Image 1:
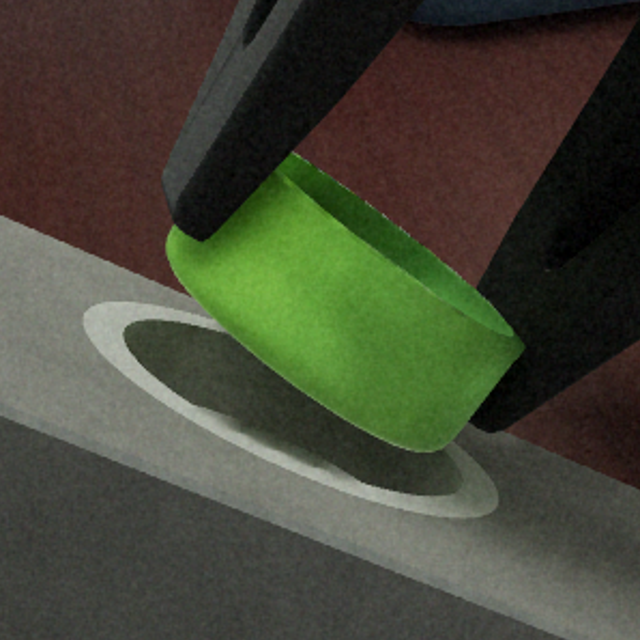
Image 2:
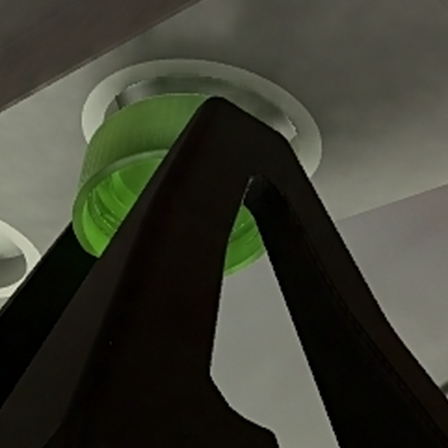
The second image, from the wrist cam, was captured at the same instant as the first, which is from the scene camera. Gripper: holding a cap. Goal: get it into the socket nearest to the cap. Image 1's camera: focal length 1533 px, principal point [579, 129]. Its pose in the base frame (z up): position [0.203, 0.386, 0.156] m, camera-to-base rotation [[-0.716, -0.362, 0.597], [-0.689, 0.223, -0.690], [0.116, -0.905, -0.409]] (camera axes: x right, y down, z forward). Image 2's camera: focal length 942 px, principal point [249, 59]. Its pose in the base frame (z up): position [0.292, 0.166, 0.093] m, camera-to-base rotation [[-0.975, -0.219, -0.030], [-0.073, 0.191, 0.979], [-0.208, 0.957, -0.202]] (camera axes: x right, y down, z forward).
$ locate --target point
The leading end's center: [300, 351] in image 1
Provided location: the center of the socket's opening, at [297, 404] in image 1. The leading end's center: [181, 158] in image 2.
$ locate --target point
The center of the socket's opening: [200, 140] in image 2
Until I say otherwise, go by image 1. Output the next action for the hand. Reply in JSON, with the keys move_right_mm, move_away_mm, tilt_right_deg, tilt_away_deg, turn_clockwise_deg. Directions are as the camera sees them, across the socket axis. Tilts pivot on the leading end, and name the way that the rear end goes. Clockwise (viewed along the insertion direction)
{"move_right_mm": 1.8, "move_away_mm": -1.3, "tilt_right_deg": -12, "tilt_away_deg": -1, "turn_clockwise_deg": 0}
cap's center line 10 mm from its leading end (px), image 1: [370, 261]
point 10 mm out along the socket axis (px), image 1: [347, 301]
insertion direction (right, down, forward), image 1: [-0.44, 0.90, 0.01]
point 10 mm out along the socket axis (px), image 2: [188, 192]
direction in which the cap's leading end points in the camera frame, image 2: [-0.02, -0.65, 0.76]
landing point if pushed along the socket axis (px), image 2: [186, 138]
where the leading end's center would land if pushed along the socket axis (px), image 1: [280, 392]
